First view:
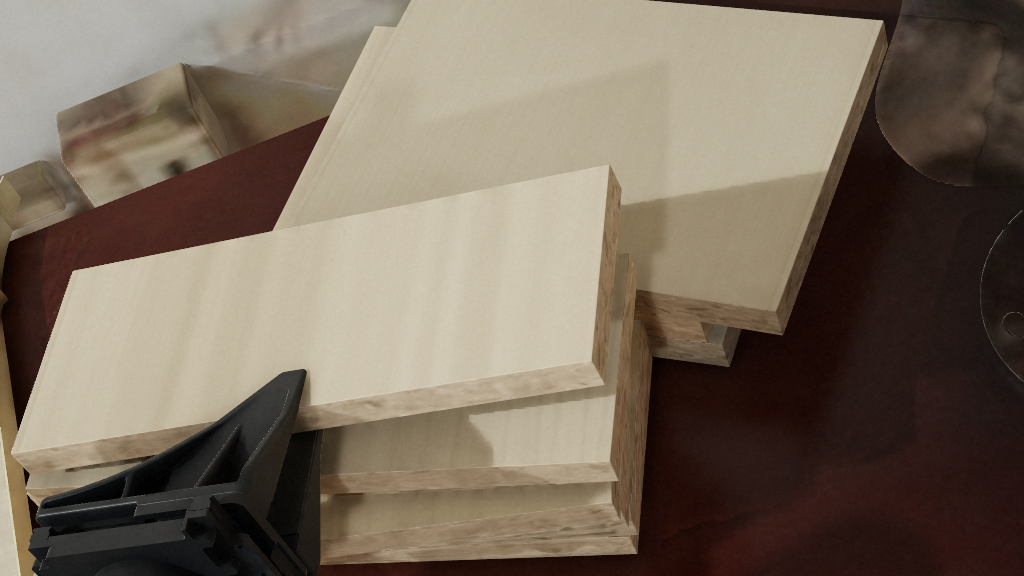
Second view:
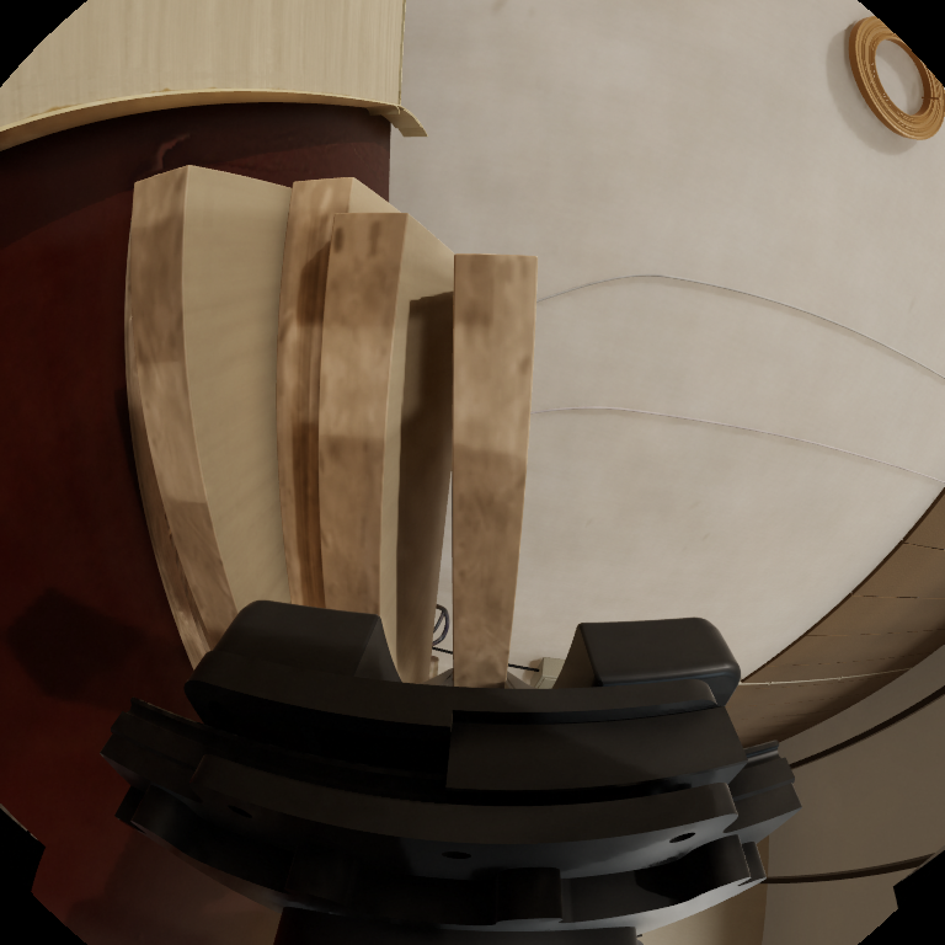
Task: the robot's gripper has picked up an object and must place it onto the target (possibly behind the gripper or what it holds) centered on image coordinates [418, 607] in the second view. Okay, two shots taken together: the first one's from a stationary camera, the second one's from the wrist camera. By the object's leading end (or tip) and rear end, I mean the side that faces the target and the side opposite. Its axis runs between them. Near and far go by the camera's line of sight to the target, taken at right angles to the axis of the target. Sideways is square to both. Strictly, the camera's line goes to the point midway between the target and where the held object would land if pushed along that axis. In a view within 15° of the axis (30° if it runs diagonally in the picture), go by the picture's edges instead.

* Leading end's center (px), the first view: [321, 334]
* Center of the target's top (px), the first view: [324, 371]
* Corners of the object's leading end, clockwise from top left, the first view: [90, 292], [622, 189], [605, 385], [30, 474]
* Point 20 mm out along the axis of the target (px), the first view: [308, 347]
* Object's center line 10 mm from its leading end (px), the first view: [312, 320]
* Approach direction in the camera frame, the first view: [0.27, 0.59, 0.76]
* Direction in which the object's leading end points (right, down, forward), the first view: [0.36, 0.63, 0.69]
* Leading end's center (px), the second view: [465, 615]
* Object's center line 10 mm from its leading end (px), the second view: [487, 616]
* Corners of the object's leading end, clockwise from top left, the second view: [453, 253], [479, 282], [468, 699], [456, 833]
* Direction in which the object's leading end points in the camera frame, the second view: [-1.00, -0.04, 0.05]
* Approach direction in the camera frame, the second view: [-0.98, -0.16, 0.08]
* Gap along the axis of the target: 19.9 mm
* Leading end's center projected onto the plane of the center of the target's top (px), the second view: [421, 606]
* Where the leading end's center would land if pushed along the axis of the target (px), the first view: [337, 358]

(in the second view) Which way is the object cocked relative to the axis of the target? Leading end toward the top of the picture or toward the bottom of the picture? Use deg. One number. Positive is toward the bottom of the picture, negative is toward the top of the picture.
7

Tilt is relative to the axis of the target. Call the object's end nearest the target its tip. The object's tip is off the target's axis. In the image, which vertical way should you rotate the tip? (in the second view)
Up

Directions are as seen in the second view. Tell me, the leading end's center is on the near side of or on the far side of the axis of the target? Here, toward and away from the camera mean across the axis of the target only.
Far side

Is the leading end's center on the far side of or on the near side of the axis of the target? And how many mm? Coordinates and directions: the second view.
8.6 mm to the far side

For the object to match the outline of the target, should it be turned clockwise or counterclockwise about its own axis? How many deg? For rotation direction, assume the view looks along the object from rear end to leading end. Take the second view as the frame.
2° clockwise
